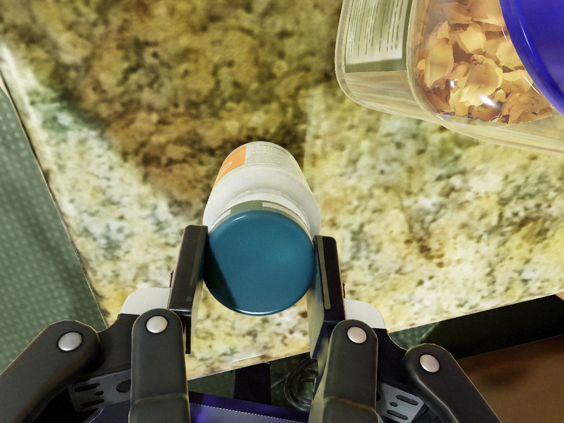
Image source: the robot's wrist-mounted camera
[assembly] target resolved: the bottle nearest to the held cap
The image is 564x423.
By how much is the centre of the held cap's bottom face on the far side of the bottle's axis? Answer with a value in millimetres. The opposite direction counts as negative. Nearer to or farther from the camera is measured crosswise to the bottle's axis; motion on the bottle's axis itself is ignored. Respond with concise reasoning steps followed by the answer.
Leading end at (258, 250), bottle at (263, 248)
Gap along the axis ≈ 2.7 mm
Pushed straight on, it lands at (258, 247)
Its miss has a component of 1.2 px closer to the camera
Scale that way ≈ 2.51 px/mm
Offset = 1.2 / 2.51 = 0.5 mm
Final answer: -0.5
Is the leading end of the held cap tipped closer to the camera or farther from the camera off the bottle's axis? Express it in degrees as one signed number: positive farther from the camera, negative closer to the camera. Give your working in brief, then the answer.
Leading end at (258, 250)
10 mm back along its center line: (259, 262)
If it were straight, that would be at (259, 262)
The difference has a component of 0.0 px farther from the camera
At about 2.69 px/mm, that's 0.0 / 2.69 = 0.0 mm
Its rear end leans asin(0.0 / 10) = 0° that way
Final answer: 0
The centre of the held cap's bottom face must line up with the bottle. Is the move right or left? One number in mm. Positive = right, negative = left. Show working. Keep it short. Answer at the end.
Leading end at (258, 250), bottle at (263, 248)
Gap along the axis ≈ 2.7 mm
Pushed straight on, it lands at (258, 247)
Its miss has a component of 4.6 px left
Scale that way ≈ 2.71 px/mm
Offset = 4.6 / 2.71 = 1.7 mm
Final answer: +1.7
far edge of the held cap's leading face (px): (260, 298)
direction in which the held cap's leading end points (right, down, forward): [-0.06, -0.31, 0.95]
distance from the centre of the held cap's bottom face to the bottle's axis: 1.8 mm
